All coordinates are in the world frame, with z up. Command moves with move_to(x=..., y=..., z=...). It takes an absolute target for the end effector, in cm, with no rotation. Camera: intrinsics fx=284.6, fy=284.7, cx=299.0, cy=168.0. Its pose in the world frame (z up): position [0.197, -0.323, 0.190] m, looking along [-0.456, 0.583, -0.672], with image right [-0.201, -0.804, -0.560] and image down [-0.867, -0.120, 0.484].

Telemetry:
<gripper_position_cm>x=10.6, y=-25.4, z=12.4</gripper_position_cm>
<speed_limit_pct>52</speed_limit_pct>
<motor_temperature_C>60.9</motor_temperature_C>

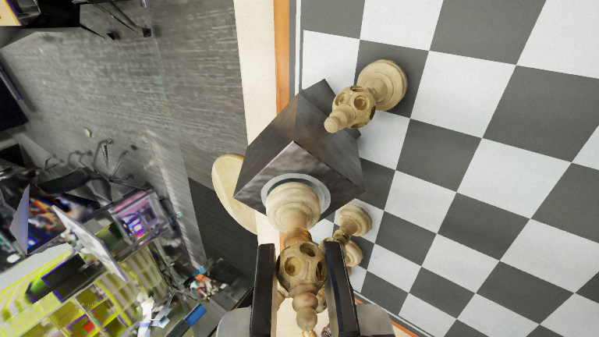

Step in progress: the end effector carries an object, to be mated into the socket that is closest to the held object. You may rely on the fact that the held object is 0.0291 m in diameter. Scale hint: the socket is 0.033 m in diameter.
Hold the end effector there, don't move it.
move_to(x=10.6, y=-25.4, z=12.4)
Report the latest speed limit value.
52%
